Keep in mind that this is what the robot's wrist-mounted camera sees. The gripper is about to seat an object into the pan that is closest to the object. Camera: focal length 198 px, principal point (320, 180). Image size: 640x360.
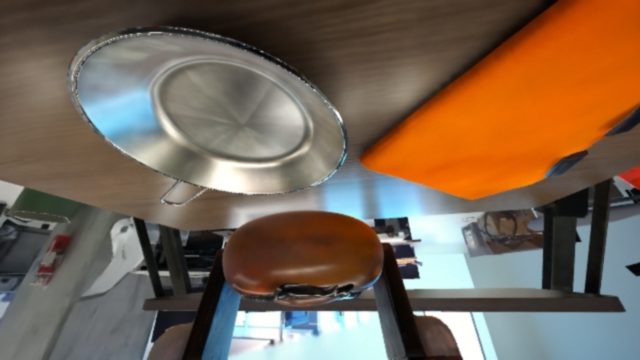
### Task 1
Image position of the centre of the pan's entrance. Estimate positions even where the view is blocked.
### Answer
(237, 153)
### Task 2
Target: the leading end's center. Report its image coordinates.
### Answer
(305, 231)
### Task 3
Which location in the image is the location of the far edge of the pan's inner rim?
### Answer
(242, 193)
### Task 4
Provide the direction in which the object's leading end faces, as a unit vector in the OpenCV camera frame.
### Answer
[-0.04, -0.85, 0.53]
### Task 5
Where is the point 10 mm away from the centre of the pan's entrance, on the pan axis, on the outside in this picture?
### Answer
(234, 166)
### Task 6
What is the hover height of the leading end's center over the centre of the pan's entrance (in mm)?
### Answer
50.7 mm
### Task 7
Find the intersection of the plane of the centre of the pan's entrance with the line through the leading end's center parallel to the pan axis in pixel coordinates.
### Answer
(306, 144)
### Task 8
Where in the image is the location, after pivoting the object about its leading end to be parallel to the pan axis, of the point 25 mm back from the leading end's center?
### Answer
(304, 292)
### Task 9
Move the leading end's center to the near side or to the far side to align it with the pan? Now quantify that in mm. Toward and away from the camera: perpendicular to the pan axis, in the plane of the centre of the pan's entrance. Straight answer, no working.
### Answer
far side, 20.0 mm
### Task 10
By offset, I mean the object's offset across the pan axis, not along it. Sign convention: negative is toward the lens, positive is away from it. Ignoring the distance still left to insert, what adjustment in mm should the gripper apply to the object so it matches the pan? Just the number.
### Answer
20.0
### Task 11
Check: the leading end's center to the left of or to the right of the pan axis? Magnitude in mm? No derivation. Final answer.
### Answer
right, 39.6 mm
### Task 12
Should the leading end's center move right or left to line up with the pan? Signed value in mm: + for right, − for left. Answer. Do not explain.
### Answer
-39.6
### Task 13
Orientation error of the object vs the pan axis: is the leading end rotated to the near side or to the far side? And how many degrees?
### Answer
far side, 5°
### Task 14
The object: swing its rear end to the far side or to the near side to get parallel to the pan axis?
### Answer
far side
